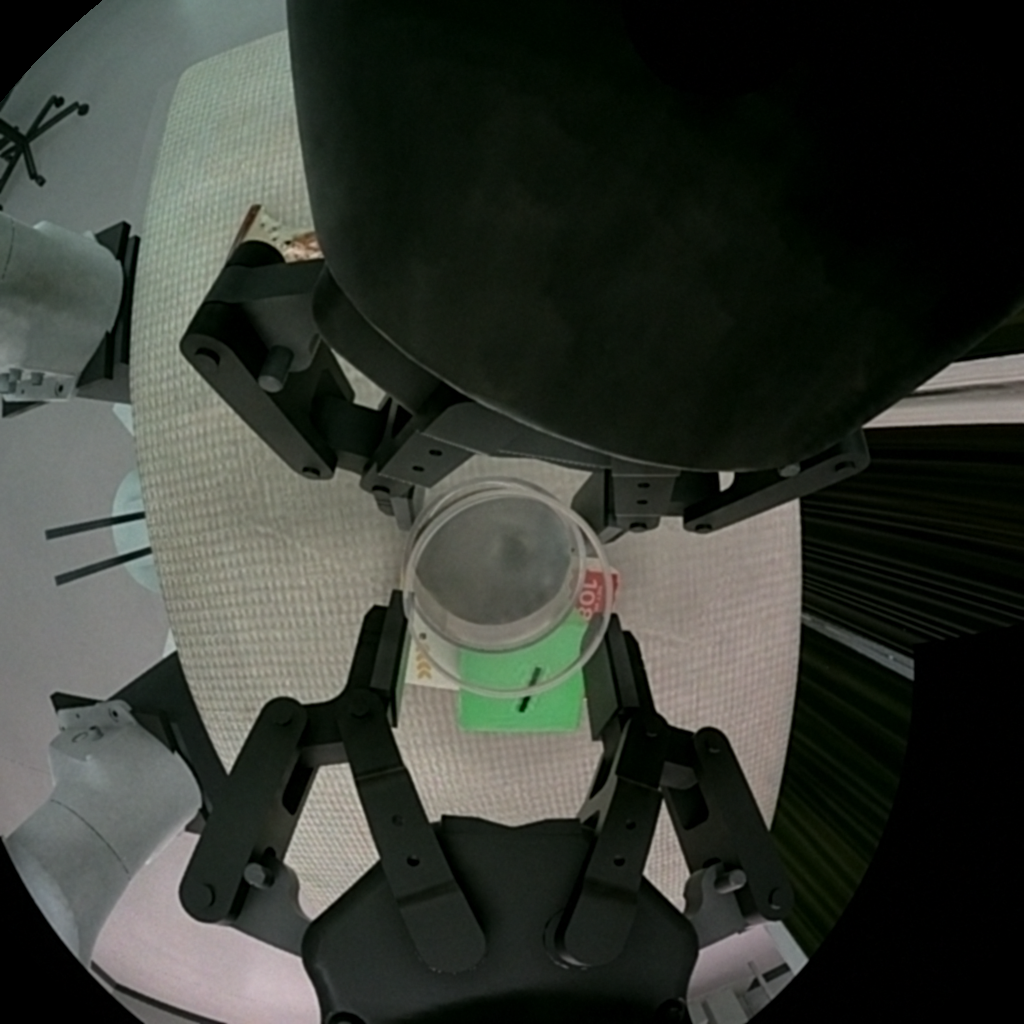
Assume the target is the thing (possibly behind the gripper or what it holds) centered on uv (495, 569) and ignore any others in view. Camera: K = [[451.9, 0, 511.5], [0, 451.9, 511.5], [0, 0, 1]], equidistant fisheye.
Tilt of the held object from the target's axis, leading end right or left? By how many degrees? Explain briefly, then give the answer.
Leading end at (508, 593)
10 mm back along its center line: (513, 597)
If it were straight, that would be at (511, 603)
The difference has a component of 3.4 px right
At about 3.57 px/mm, that's 3.4 / 3.57 = 1.0 mm
Its tail end leans asin(1.0 / 10) = 6° that way, so its leading end points left
Answer: 6 degrees left
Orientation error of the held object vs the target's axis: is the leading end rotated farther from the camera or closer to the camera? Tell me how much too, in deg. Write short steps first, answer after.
Leading end at (508, 593)
10 mm back along its center line: (513, 597)
If it were straight, that would be at (511, 603)
The difference has a component of 5.1 px closer to the camera
At about 3.37 px/mm, that's 5.1 / 3.37 = 1.5 mm
Its tail end leans asin(1.5 / 10) = 9° that way, so its leading end points farther from the camera
Answer: 9 degrees farther
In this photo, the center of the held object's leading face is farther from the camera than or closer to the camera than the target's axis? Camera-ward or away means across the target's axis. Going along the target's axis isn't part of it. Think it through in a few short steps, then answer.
Leading end at (508, 593), target at (495, 569)
Gap along the axis ≈ 7.4 mm
Pushed straight on, it lands at (506, 587)
Its miss has a component of 20.2 px farther from the camera
Scale that way ≈ 3.05 px/mm
Offset = 20.2 / 3.05 = 6.6 mm
Answer: farther
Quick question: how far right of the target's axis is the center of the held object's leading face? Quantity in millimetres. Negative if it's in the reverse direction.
1.6
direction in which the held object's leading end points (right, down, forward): [-0.15, 0.07, 0.99]
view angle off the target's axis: 14 degrees
